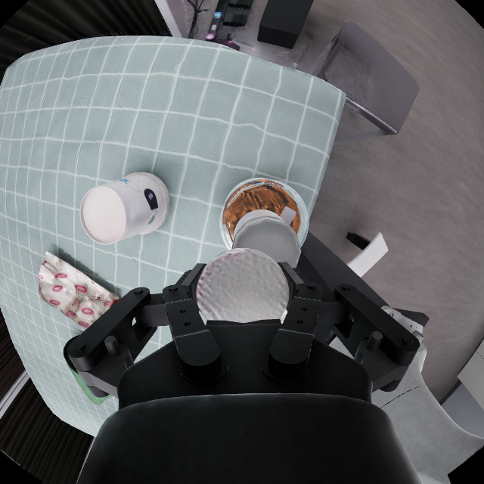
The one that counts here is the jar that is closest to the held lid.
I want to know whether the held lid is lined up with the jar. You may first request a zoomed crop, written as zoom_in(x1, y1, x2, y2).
zoom_in(140, 180, 360, 400)
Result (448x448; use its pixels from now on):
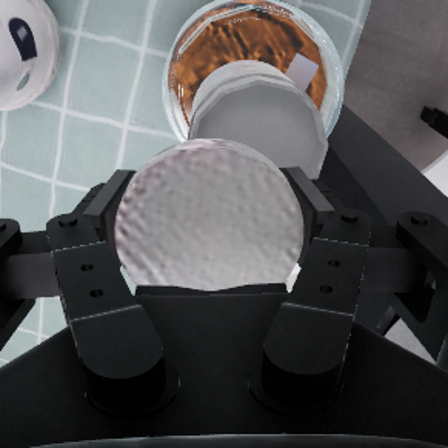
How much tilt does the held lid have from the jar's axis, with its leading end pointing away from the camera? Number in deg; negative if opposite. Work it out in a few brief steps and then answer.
If it were straight, the held lid would be seen about 30° from end-on
It's seen about 25° from end-on
Its tail end leans 30 - 25 = 5° closer to the camera, so its leading end points farther from the camera
So: 5
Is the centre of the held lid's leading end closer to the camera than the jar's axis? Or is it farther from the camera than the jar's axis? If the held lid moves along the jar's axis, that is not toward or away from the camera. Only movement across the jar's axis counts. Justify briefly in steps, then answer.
Leading end at (208, 224), jar at (259, 149)
Gap along the axis ≈ 24.2 mm
Pushed straight on, it lands at (207, 190)
Its miss has a component of 30.2 px farther from the camera
Scale that way ≈ 2.63 px/mm
Offset = 30.2 / 2.63 = 11.5 mm
So: farther
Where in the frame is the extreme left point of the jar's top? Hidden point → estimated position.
(189, 162)
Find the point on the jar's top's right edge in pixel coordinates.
(327, 136)
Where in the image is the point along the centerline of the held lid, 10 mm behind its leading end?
(209, 239)
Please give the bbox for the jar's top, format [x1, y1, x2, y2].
[189, 81, 327, 211]
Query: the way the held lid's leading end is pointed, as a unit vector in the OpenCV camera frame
[-0.01, -0.22, 0.97]
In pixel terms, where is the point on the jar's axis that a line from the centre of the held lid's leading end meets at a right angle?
(270, 178)
